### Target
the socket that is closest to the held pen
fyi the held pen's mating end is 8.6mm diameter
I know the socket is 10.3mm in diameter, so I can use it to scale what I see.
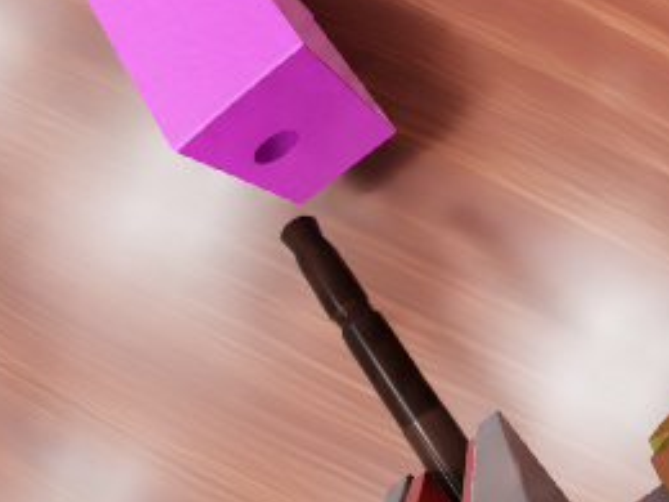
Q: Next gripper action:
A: Swing the held pen's back end 8° away from the camera, pivoting on its leading end. Move the held pen 5.1 mm right. Then push it straight in.

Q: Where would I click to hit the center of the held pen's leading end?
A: (296, 227)

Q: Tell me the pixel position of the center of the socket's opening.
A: (276, 147)

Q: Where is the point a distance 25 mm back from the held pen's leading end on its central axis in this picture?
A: (364, 331)

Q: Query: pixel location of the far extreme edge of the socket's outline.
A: (281, 156)

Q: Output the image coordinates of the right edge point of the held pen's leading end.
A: (314, 215)

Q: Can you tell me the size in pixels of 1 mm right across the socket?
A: 5.1

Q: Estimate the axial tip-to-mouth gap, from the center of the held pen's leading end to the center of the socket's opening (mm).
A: 16.6 mm

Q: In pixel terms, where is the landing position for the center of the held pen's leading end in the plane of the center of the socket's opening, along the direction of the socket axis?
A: (254, 161)

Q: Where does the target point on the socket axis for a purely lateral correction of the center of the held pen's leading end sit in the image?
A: (318, 212)

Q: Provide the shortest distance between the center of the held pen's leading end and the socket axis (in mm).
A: 5.1 mm

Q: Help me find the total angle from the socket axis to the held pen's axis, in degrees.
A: 8°
